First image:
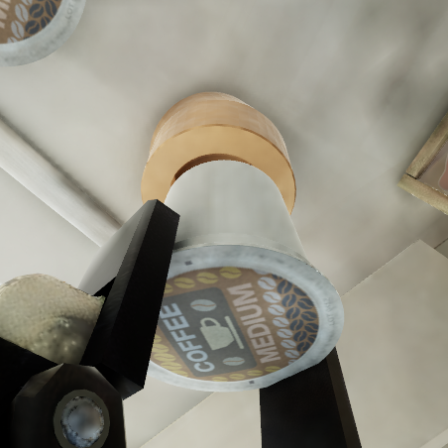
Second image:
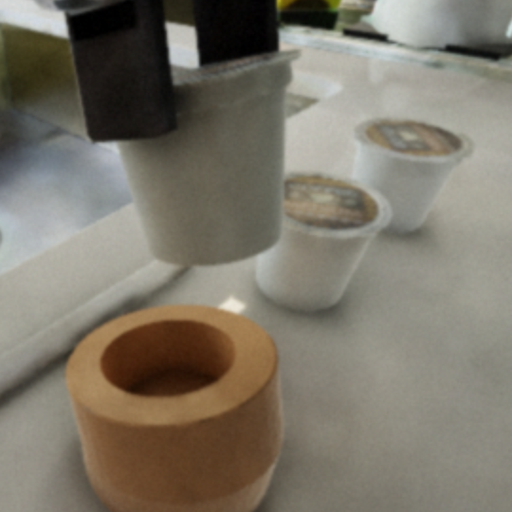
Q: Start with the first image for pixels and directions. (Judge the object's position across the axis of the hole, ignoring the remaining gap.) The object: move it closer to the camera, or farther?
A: Farther

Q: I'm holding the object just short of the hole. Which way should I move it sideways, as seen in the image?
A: Left.

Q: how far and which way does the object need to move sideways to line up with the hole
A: 2.0 mm left

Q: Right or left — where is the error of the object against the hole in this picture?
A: Right
